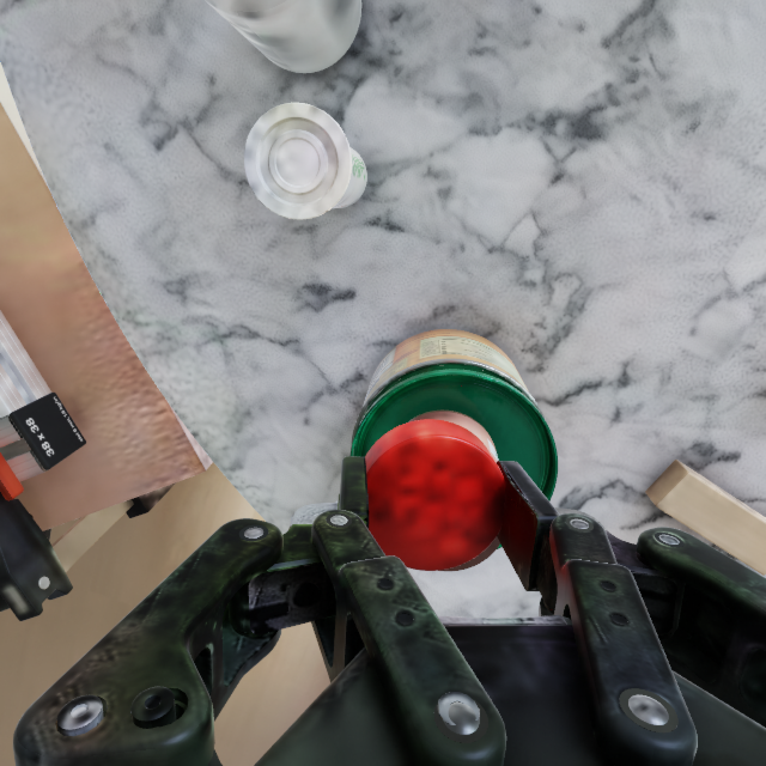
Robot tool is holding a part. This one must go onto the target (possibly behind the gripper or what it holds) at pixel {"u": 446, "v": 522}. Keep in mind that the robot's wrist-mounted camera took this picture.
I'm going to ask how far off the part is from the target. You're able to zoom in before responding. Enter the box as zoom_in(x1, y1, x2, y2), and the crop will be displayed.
zoom_in(250, 290, 610, 650)
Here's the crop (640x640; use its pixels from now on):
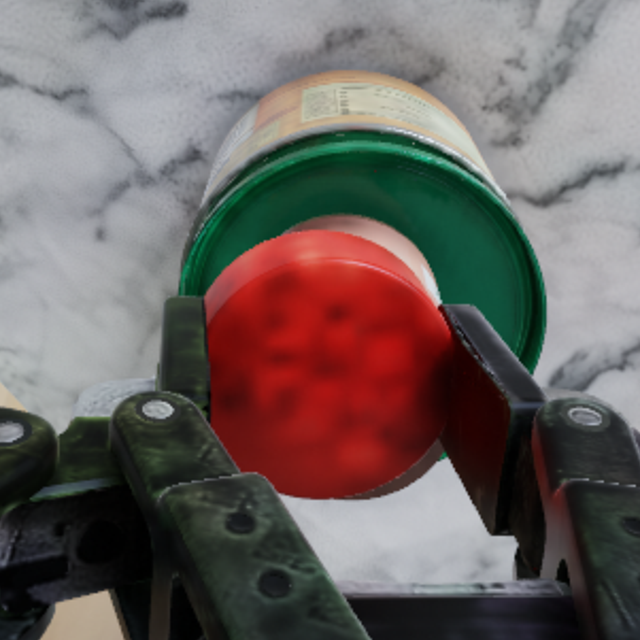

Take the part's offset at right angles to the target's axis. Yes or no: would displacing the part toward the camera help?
No

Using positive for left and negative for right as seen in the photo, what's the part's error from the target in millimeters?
+6 mm

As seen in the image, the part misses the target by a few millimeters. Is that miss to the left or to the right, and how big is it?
To the left, 6 mm

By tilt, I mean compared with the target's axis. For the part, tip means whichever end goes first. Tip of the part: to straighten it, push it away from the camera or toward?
Toward

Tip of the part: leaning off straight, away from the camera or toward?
Away

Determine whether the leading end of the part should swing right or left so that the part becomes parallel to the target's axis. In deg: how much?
7° right
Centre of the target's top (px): [348, 412]
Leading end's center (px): [315, 347]
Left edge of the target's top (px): [242, 413]
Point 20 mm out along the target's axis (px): [352, 479]
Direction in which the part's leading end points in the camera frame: [-0.05, -0.26, 0.96]
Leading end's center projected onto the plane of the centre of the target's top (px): [315, 331]
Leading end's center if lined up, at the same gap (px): [349, 430]
